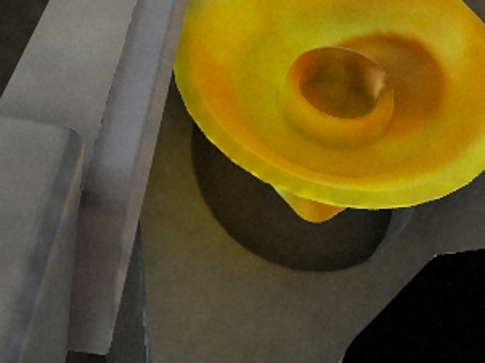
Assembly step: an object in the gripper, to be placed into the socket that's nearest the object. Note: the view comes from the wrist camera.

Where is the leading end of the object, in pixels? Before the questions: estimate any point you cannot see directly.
(317, 157)
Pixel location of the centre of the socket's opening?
(310, 151)
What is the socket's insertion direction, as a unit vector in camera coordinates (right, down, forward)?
[-0.32, 0.45, 0.83]
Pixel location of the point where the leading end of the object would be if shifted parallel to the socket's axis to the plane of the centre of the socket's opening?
(306, 170)
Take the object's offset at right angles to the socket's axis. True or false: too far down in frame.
True
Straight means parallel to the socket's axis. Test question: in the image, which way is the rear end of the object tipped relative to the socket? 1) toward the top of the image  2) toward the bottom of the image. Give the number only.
1
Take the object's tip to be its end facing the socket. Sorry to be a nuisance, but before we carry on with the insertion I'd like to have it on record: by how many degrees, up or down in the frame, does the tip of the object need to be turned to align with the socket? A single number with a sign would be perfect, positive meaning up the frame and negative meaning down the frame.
+18.1°
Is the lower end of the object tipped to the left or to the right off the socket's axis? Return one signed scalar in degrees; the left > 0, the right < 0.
-5.2
